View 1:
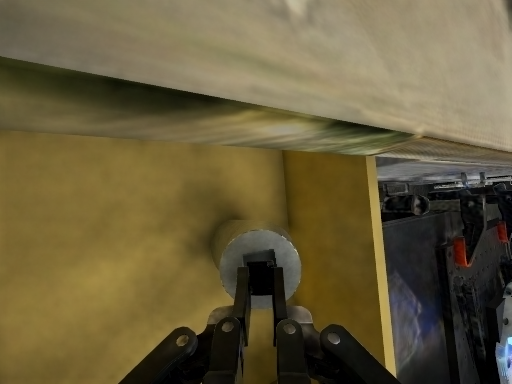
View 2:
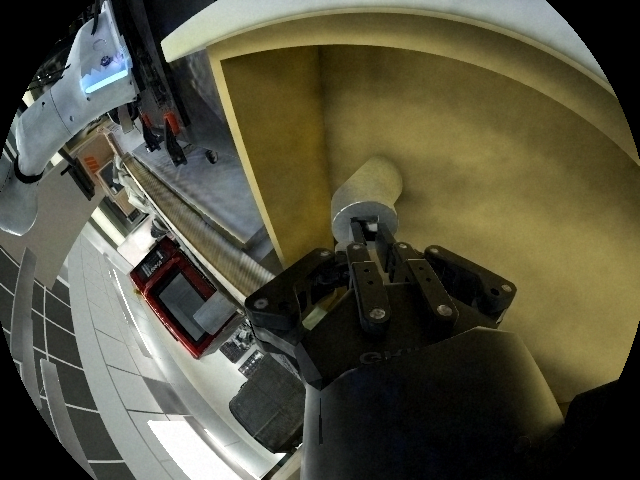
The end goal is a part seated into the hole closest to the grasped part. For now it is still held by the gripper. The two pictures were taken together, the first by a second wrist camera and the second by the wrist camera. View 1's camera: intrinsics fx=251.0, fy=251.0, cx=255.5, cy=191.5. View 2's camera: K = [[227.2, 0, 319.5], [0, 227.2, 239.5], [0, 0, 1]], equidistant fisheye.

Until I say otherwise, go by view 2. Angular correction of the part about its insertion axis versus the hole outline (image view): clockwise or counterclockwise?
counterclockwise
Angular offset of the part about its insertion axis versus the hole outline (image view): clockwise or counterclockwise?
clockwise
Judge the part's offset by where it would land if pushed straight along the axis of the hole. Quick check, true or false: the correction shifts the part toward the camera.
False
